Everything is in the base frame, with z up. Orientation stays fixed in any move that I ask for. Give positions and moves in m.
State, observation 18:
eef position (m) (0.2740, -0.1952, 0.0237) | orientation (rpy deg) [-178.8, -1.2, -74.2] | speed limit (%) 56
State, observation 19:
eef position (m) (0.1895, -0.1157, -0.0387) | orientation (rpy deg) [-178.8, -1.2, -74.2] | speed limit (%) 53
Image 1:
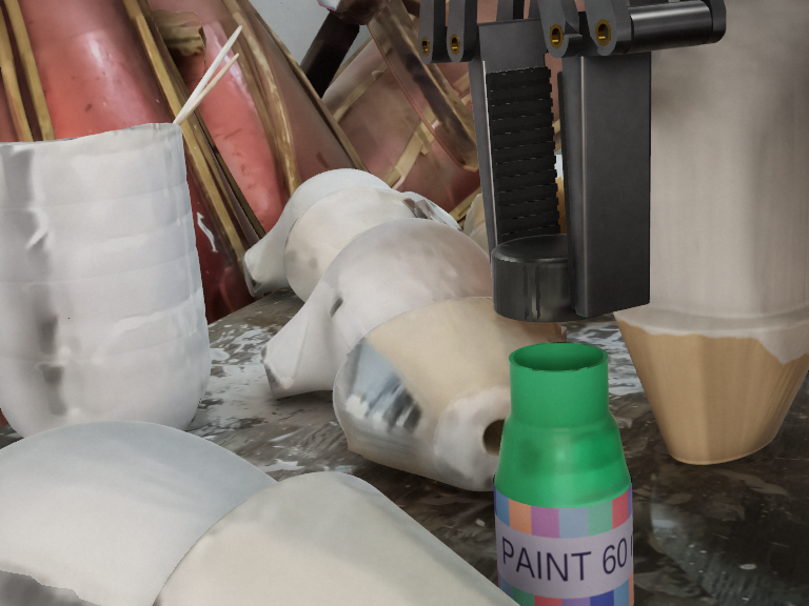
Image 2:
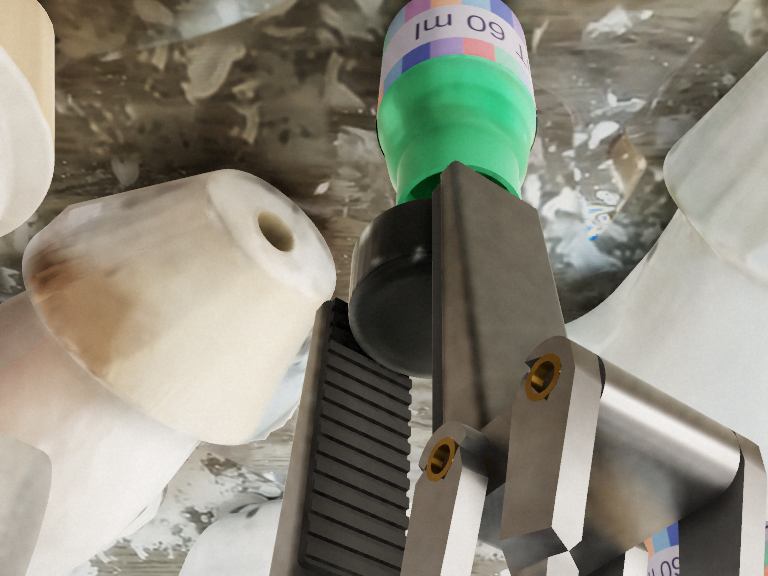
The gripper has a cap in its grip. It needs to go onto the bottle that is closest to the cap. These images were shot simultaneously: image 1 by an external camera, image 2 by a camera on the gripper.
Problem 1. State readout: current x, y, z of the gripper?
(0.1895, -0.1157, -0.0387)
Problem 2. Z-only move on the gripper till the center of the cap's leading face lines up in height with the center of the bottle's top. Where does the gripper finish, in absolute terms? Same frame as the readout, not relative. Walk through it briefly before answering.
Now at (0.1895, -0.1157, -0.0387)
Move by (0.0000, 0.0000, -0.0137)
x: 0.1895 + 0.0000 = 0.1895
y: -0.1157 + 0.0000 = -0.1157
z: -0.0387 - 0.0137 = -0.0524
Answer: (0.1895, -0.1157, -0.0524)
